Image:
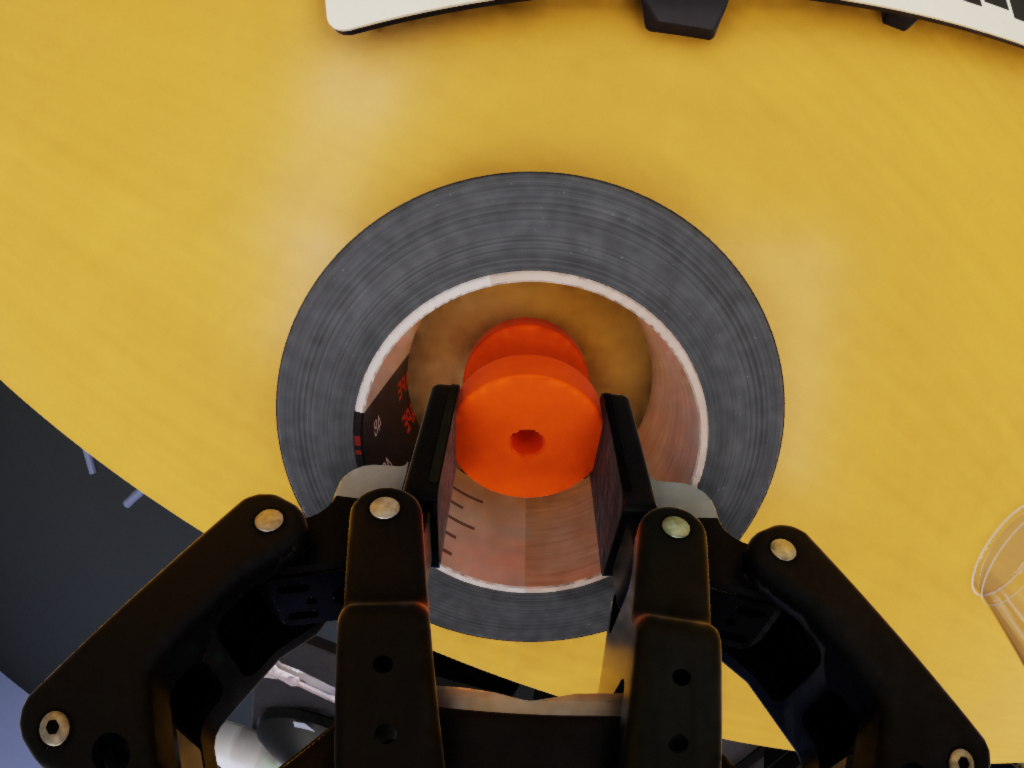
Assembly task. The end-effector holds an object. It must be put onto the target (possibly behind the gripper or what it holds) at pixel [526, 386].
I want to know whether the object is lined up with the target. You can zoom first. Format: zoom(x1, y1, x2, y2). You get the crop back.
zoom(360, 270, 610, 520)
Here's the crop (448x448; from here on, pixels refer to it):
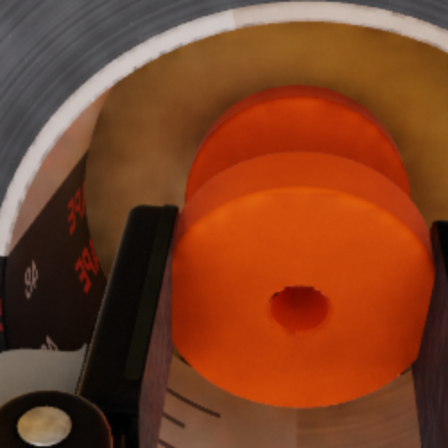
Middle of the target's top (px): (297, 208)
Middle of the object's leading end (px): (300, 264)
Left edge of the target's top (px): (183, 208)
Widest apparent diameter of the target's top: 227 px
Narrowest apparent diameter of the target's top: 213 px
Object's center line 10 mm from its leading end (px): (299, 311)
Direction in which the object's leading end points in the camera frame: [0.03, -0.54, 0.84]
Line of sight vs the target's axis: 19°
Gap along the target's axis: 22.5 mm
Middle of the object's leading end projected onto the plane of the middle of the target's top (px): (300, 209)
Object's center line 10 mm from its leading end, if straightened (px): (300, 295)
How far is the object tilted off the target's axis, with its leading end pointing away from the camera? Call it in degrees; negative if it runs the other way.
-14
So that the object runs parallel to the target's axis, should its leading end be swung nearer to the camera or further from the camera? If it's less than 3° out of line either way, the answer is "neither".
Further
